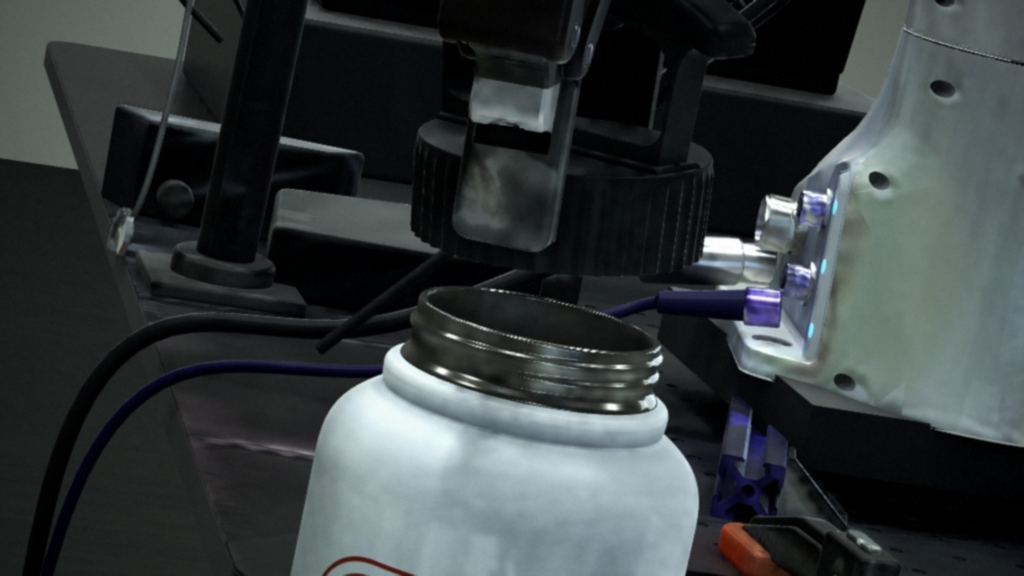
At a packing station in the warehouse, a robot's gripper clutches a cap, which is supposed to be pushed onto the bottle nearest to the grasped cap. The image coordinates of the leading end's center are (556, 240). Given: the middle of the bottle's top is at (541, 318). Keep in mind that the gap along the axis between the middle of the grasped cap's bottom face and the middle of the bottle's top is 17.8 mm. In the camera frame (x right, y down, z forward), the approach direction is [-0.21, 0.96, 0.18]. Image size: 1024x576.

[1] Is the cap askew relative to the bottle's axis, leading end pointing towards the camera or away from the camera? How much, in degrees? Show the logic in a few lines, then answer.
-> If it were straight, the cap would be seen about 81° from end-on
It's seen about 77° from end-on
Its upper end leans 81 - 77 = 4° towards the camera, so its leading end points away from the camera
So: 4° away
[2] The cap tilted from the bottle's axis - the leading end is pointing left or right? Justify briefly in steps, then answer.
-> Leading end at (556, 240)
10 mm back along its center line: (560, 198)
If it were straight, that would be at (565, 199)
The difference has a component of 4.7 px left
At about 4.32 px/mm, that's 4.7 / 4.32 = 1.1 mm
Its upper end leans asin(1.1 / 10) = 6° that way, so its leading end points right
So: right
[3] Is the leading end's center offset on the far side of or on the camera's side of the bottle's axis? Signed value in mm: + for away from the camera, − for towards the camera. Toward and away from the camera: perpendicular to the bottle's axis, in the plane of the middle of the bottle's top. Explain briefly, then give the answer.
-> Leading end at (556, 240), bottle at (541, 318)
Gap along the axis ≈ 17.8 mm
Pushed straight on, it lands at (540, 314)
Its miss has a component of 3.5 px away from the camera
Scale that way ≈ 0.78 px/mm
Offset = 3.5 / 0.78 = 4.5 mm
So: 4.5
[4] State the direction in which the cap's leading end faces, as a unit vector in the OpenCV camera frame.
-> [-0.09, 0.97, 0.24]
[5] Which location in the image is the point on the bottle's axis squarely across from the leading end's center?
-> (557, 243)
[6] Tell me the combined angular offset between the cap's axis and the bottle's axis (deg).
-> 7
